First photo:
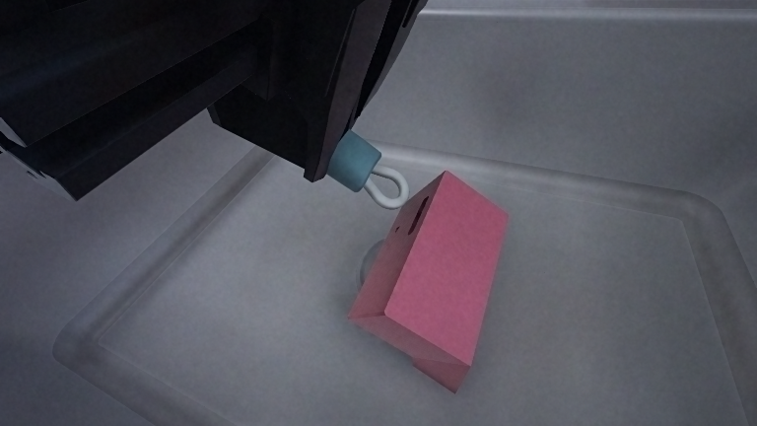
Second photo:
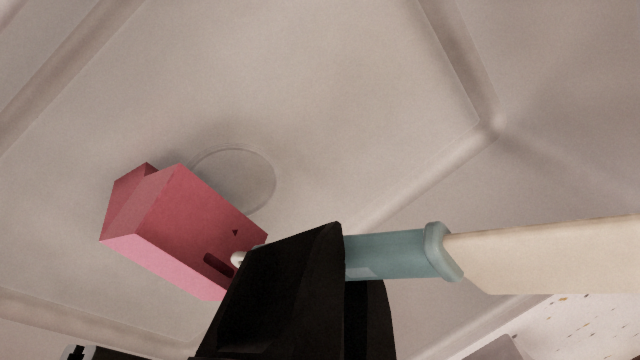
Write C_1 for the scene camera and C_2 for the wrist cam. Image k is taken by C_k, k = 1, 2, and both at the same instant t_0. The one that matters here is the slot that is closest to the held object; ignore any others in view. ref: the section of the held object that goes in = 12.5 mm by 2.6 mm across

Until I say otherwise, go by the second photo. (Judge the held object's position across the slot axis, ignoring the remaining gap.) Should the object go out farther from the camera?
No
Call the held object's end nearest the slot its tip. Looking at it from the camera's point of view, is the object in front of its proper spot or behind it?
behind
